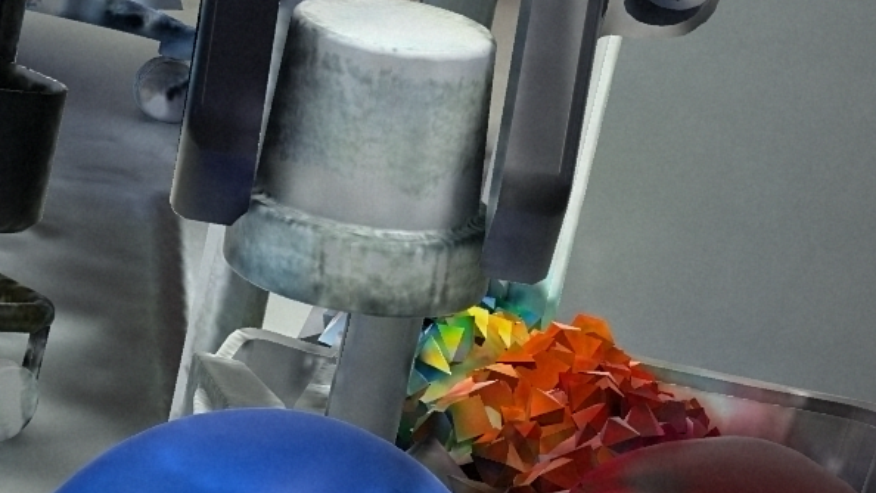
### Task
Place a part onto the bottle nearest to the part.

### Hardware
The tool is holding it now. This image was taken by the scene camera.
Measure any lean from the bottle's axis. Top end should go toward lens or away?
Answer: away
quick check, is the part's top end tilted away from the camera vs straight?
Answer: no
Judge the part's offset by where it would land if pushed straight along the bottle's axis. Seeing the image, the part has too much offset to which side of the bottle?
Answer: The right
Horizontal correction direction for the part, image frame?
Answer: left
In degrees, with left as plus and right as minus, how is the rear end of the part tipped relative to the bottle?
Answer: +3°
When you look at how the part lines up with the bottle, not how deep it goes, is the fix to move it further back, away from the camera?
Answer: Yes
